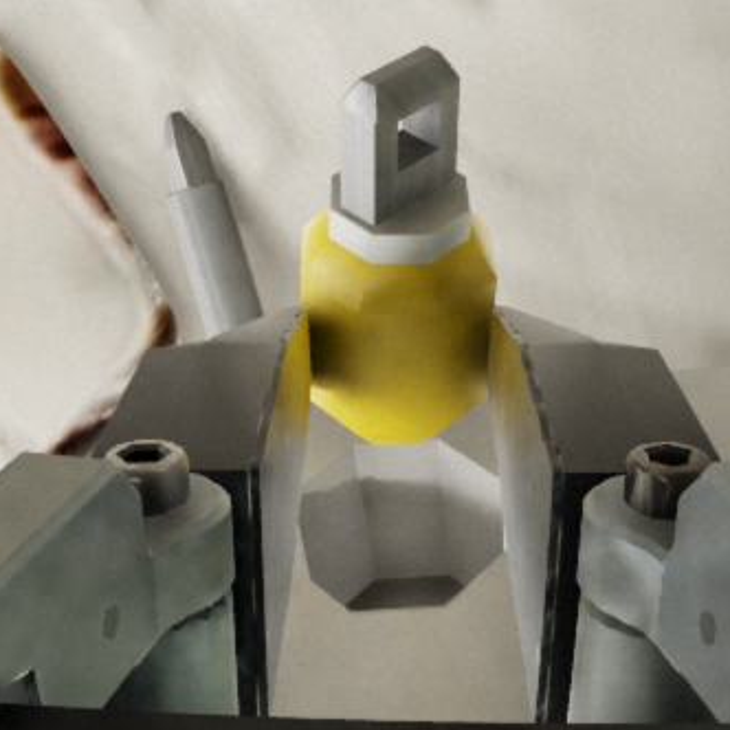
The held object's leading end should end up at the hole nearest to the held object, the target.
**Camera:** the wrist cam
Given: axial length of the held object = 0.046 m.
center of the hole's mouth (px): (396, 521)
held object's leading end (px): (393, 414)
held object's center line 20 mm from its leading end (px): (397, 281)
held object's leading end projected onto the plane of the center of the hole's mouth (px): (400, 468)
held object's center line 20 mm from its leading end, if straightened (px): (375, 283)
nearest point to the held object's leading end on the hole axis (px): (389, 467)
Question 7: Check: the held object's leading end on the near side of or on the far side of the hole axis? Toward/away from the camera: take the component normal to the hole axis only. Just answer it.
far side
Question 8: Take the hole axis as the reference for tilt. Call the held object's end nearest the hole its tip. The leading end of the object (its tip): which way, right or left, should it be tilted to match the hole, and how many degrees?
Right, 6.6°
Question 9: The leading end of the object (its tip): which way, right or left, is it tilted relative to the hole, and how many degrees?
Left, 6.6°
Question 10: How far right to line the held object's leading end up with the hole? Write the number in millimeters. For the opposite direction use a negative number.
-1.3
